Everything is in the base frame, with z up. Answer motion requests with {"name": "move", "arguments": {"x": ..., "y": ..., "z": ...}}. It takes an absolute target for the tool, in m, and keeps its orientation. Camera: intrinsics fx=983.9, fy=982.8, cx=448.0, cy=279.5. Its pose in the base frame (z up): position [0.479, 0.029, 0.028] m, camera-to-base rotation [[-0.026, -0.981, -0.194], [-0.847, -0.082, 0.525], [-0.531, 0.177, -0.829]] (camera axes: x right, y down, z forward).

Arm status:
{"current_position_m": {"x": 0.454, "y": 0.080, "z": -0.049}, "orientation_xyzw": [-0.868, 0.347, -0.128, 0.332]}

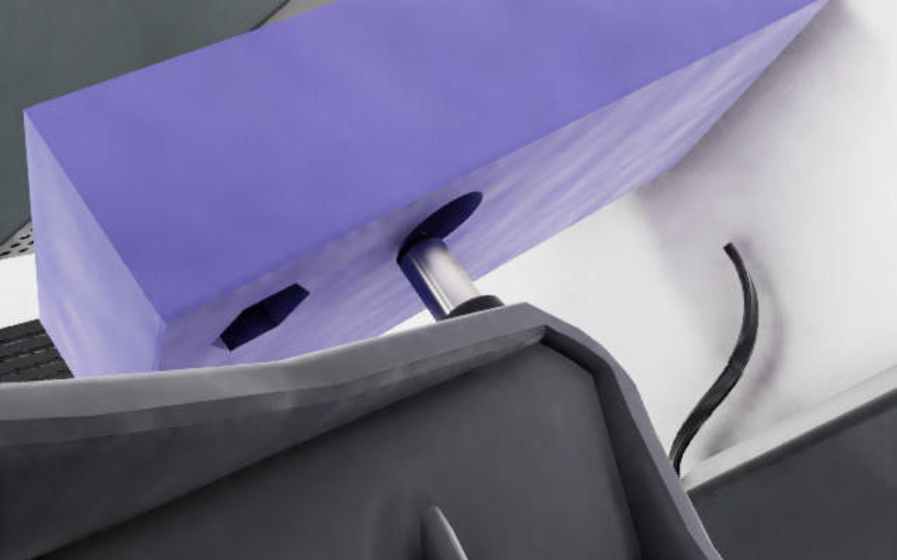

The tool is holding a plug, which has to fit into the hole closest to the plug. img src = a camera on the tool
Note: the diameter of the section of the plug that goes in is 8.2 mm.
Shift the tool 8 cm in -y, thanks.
{"name": "move", "arguments": {"x": 0.454, "y": 0.000, "z": -0.049}}
